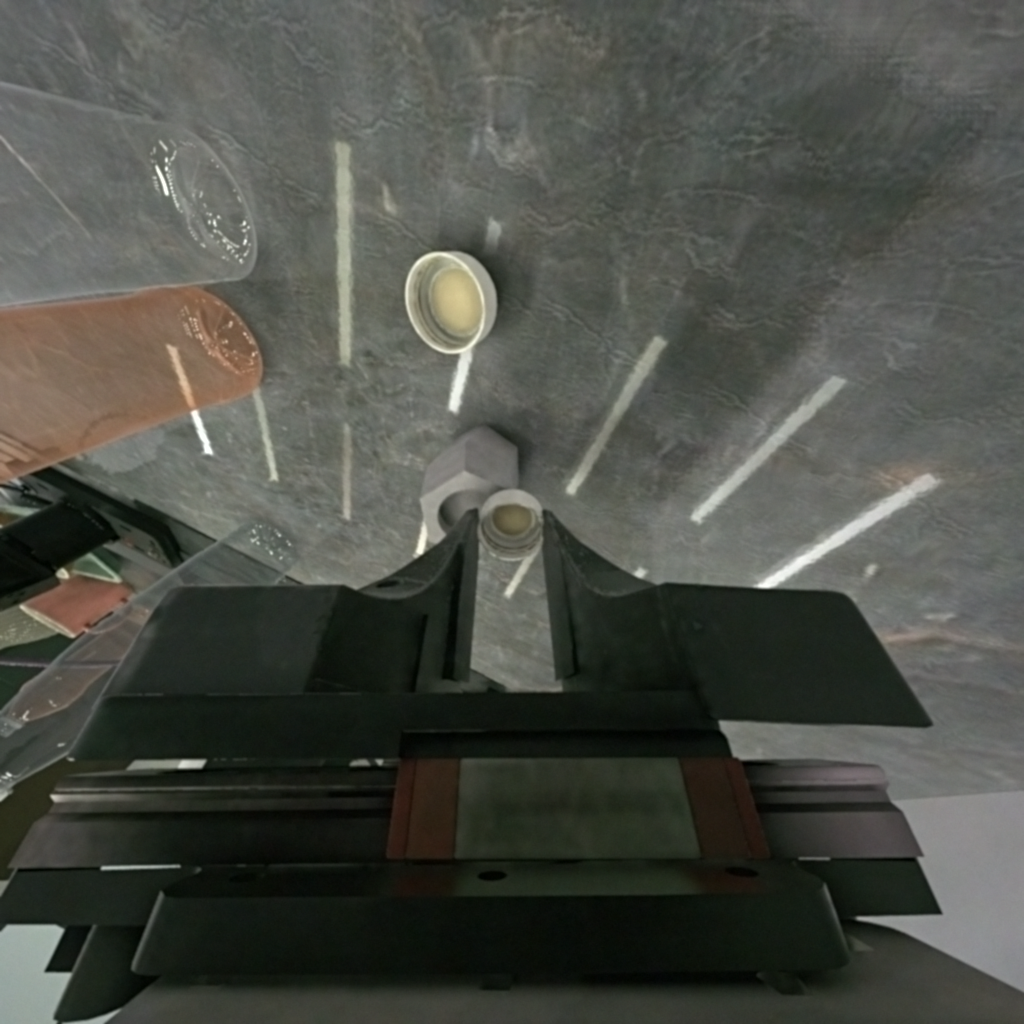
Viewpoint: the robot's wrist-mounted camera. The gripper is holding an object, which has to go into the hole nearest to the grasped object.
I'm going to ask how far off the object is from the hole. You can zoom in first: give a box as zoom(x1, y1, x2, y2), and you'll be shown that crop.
zoom(360, 400, 630, 670)
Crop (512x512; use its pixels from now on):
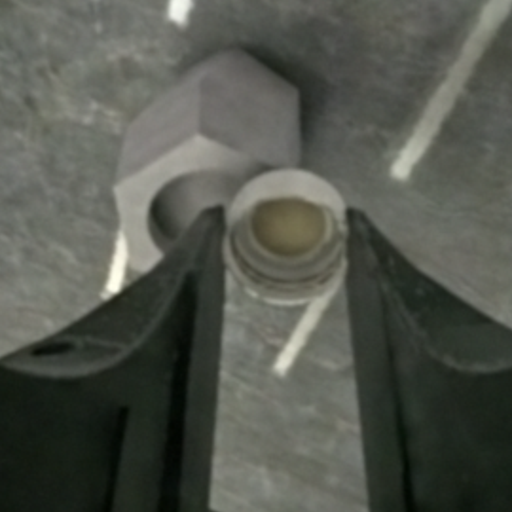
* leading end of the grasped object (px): x=288, y=221
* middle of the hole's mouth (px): x=208, y=222
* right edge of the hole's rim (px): x=269, y=216
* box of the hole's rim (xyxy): [146, 169, 269, 270]
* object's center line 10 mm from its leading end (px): x=288, y=242
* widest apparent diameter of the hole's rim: 123 px
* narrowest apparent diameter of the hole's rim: 101 px
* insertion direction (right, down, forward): [-0.10, -0.54, 0.83]
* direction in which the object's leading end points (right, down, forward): [0.01, -0.48, 0.88]
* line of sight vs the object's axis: 29°
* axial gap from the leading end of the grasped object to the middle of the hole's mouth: 3.4 mm
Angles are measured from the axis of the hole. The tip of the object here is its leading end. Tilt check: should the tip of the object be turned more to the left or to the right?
left
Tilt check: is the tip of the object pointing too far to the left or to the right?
right
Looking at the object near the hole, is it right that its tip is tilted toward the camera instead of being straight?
No
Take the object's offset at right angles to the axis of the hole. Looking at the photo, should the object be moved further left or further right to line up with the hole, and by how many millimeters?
Further left, 19.7 mm
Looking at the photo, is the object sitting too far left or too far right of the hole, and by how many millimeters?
Too far right, 19.7 mm
